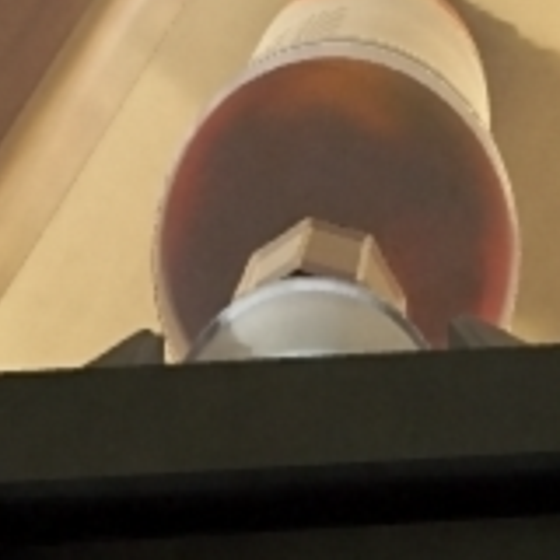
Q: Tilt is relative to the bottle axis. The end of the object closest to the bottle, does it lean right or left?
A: It leans left.

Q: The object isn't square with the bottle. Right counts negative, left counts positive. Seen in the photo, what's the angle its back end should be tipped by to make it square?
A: 5°

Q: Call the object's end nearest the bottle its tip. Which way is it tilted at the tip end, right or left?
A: left

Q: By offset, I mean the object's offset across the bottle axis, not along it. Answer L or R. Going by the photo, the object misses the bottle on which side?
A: R

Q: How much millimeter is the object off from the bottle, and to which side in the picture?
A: 2.3 mm to the right

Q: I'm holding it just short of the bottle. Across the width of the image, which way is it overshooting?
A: To the right.

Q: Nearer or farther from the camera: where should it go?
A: farther

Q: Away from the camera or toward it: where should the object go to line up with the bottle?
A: Away from it
